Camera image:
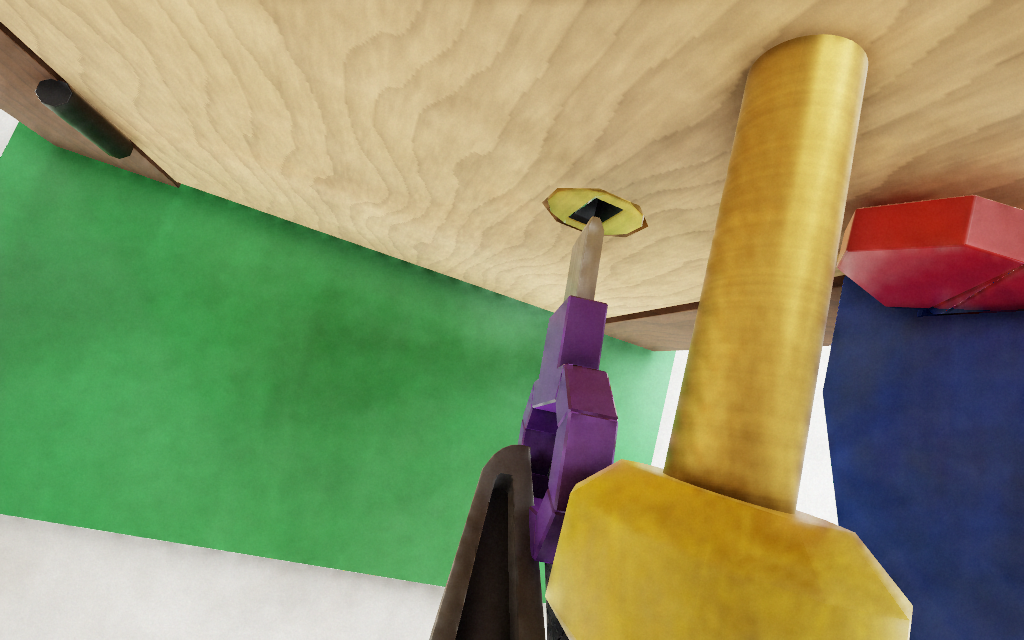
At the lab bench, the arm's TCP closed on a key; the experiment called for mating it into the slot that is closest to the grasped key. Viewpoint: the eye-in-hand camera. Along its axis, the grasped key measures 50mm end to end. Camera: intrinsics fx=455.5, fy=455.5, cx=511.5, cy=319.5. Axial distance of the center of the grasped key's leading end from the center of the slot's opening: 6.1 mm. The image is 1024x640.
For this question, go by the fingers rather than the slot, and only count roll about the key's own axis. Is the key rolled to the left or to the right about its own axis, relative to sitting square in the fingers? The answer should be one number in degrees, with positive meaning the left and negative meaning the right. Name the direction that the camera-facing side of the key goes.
2
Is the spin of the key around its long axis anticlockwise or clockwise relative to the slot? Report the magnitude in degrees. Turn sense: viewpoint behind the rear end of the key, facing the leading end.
Anticlockwise, 12 degrees
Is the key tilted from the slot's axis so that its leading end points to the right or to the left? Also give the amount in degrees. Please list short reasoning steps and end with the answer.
Leading end at (589, 226)
50 mm back along its center line: (539, 543)
If it were straight, that would be at (507, 526)
The difference has a component of 33.6 px to the right
At about 6.88 px/mm, that's 33.6 / 6.88 = 4.9 mm
Its rear end leans asin(4.9 / 50) = 6° that way, so its leading end points to the left
Answer: Left, 6 degrees
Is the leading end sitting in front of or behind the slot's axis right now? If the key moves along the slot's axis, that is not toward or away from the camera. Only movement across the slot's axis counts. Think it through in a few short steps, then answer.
Leading end at (589, 226), slot at (594, 213)
Gap along the axis ≈ 6.1 mm
Pushed straight in, it lands at (598, 193)
Its miss has a component of 20.5 px toward the viewer
Scale that way ≈ 2.45 px/mm
Offset = 20.5 / 2.45 = 8.4 mm
Answer: In front
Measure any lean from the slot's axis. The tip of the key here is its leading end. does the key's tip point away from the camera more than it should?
yes
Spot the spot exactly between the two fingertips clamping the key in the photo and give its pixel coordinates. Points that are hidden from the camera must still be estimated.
(534, 471)
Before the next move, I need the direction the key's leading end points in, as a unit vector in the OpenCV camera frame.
[0.19, -0.95, 0.26]
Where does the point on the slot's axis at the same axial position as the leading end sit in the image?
(585, 243)
